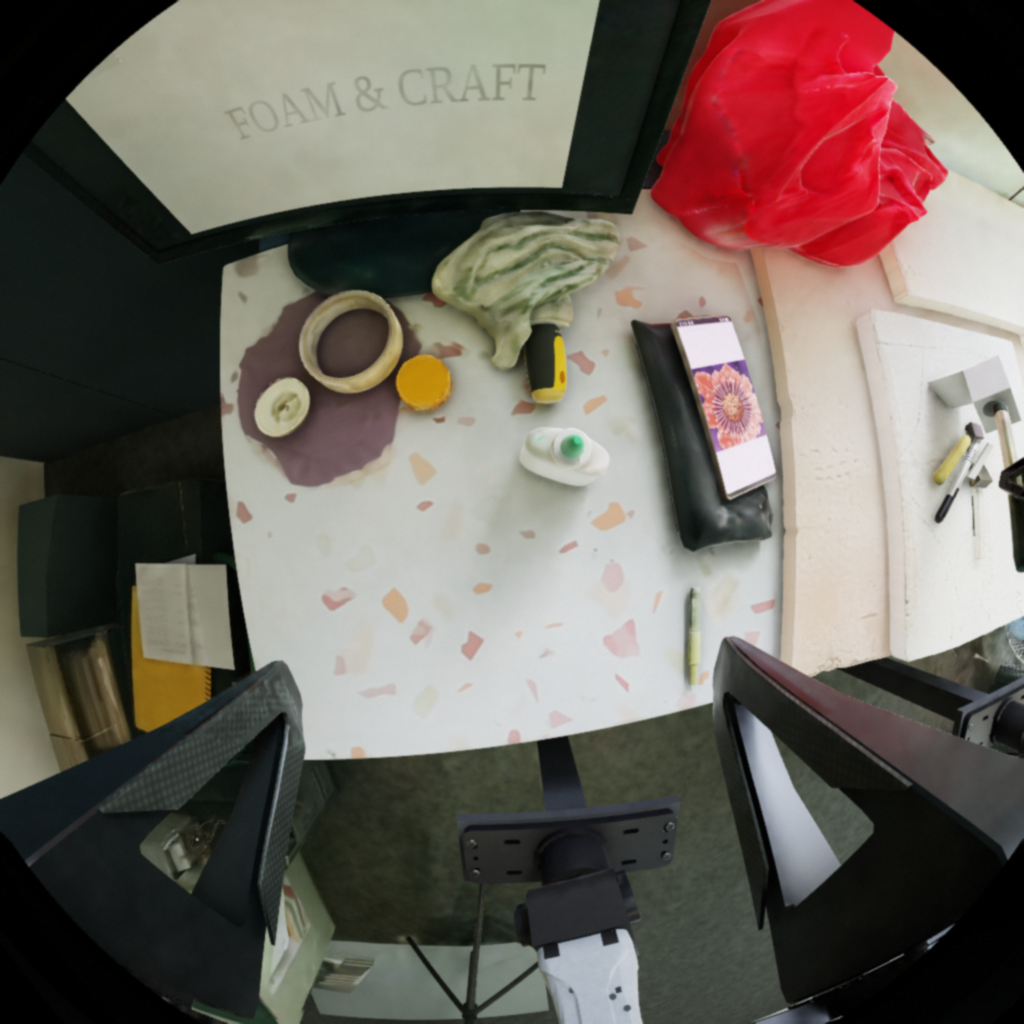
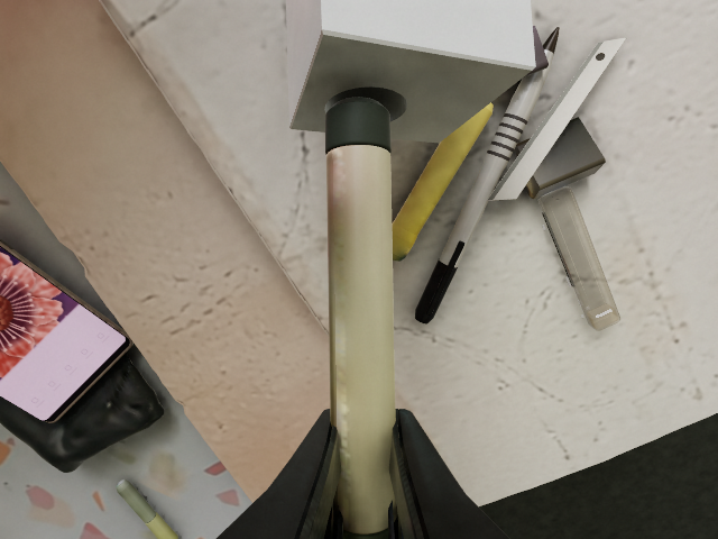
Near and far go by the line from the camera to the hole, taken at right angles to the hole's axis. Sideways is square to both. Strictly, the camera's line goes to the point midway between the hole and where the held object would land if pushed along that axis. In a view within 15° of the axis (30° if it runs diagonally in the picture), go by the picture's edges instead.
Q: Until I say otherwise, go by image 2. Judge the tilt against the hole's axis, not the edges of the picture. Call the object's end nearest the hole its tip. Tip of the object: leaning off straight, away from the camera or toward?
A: Toward
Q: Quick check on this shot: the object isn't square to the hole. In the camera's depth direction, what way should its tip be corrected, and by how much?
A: Away from the camera, 3.3°
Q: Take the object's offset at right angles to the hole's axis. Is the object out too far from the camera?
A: No
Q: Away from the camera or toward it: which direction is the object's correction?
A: Away from the camera.
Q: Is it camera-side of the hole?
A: Yes.
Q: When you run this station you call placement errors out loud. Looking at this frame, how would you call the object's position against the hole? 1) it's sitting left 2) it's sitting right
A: 1
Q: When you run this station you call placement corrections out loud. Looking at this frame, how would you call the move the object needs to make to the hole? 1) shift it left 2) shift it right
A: 2
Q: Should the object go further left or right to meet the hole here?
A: right
